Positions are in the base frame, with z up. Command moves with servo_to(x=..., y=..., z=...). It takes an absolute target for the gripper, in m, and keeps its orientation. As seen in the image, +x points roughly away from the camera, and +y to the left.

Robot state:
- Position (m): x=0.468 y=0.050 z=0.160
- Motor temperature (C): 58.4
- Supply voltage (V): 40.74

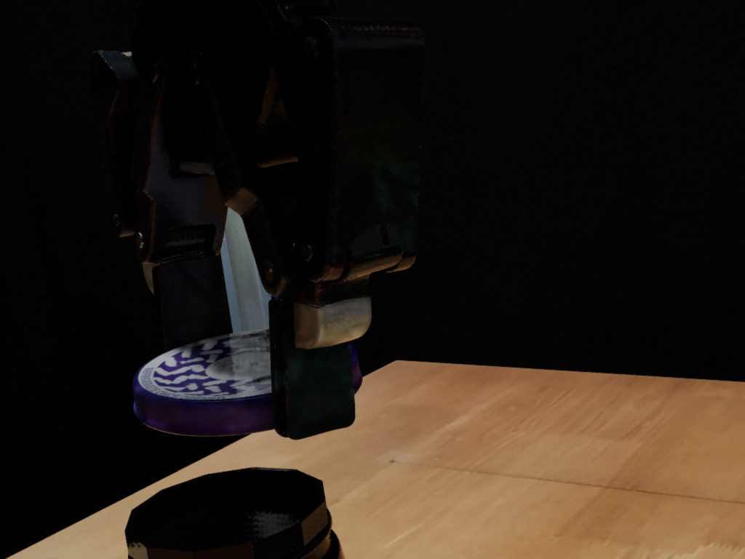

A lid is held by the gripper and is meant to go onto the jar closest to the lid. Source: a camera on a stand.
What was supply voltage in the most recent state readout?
40.74 V
